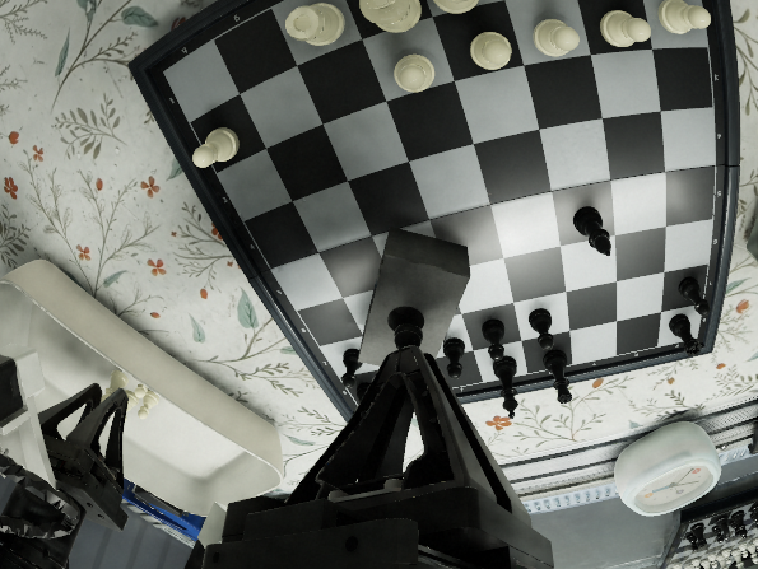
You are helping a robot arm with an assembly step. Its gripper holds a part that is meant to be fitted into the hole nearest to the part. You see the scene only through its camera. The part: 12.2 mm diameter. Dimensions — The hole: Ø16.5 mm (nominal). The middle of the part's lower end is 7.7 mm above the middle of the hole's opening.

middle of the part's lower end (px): (408, 332)
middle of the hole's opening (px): (405, 320)
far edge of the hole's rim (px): (404, 334)
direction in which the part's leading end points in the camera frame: [0.11, -0.80, 0.59]
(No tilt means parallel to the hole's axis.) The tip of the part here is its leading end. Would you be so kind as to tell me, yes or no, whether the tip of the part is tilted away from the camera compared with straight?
No
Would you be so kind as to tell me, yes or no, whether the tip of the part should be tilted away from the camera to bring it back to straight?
Yes
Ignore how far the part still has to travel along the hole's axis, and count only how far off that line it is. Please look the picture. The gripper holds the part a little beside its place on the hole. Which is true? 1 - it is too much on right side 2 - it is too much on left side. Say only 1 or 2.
1
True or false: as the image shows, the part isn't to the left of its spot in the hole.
True
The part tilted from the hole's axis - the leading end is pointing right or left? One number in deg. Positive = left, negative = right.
-3
